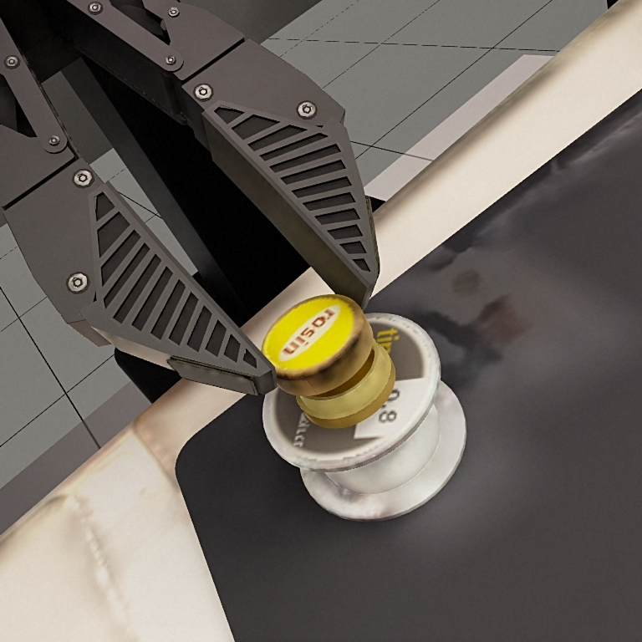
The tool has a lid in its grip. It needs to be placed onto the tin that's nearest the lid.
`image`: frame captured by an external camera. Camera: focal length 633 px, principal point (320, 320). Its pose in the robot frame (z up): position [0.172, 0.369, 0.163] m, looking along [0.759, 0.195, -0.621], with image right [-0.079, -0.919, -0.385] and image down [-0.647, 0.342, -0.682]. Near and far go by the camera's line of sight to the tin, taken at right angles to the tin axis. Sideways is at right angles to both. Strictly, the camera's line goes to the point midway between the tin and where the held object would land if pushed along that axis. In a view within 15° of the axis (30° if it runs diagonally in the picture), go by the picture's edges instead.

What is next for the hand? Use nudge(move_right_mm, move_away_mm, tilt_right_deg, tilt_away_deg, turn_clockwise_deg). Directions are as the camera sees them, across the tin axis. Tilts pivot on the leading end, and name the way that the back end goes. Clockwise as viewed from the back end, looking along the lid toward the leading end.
nudge(1.4, 3.2, 1, 0, 0)
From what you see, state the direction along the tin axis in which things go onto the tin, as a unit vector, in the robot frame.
[0.00, 0.00, -1.00]
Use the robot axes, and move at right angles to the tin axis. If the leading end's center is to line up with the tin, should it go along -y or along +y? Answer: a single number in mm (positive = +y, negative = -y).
-0.5
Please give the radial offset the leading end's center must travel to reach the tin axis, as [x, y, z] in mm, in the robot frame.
[3.5, -0.5, 0.0]
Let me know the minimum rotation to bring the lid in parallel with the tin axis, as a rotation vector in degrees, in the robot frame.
[1, 0, 0]
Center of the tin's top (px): (334, 362)
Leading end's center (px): (321, 351)
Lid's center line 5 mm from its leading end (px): (314, 339)
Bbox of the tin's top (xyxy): [291, 328, 378, 400]
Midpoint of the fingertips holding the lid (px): (319, 339)
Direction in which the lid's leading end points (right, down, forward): [0.40, 0.67, 0.62]
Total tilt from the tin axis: 1.2°
